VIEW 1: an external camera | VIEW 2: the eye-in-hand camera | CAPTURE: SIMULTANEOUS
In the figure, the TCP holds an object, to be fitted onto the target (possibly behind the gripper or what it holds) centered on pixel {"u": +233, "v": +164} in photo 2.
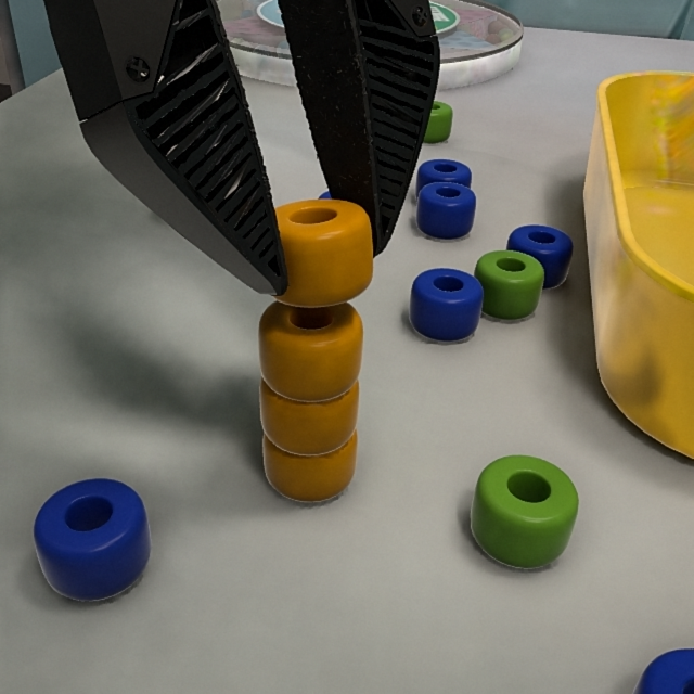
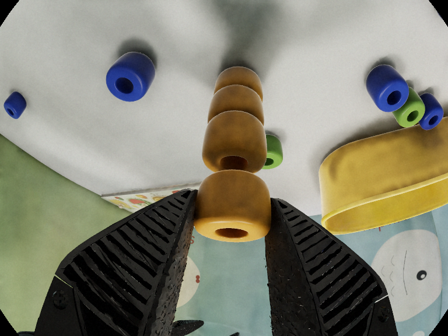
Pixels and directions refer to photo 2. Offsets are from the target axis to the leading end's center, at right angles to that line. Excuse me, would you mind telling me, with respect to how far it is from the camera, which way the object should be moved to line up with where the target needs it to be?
Nearer the camera
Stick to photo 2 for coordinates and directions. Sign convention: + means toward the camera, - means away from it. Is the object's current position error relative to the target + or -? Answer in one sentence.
The error is -.
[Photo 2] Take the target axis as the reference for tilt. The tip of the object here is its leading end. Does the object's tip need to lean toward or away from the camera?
It needs to lean toward the camera.
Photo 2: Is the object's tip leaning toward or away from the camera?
It's leaning away from the camera.
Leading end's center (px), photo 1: (319, 286)
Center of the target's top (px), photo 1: (311, 316)
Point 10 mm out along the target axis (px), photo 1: (311, 283)
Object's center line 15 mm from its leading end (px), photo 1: (314, 230)
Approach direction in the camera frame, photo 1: [-0.04, 0.82, 0.58]
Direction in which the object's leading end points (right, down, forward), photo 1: [0.07, 0.87, 0.50]
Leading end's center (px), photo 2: (234, 187)
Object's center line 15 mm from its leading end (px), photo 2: (232, 223)
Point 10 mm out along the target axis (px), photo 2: (232, 186)
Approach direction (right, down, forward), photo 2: [0.07, -0.86, 0.50]
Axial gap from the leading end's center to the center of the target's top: 10 mm
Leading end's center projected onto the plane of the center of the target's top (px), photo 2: (235, 166)
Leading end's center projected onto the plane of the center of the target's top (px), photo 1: (318, 318)
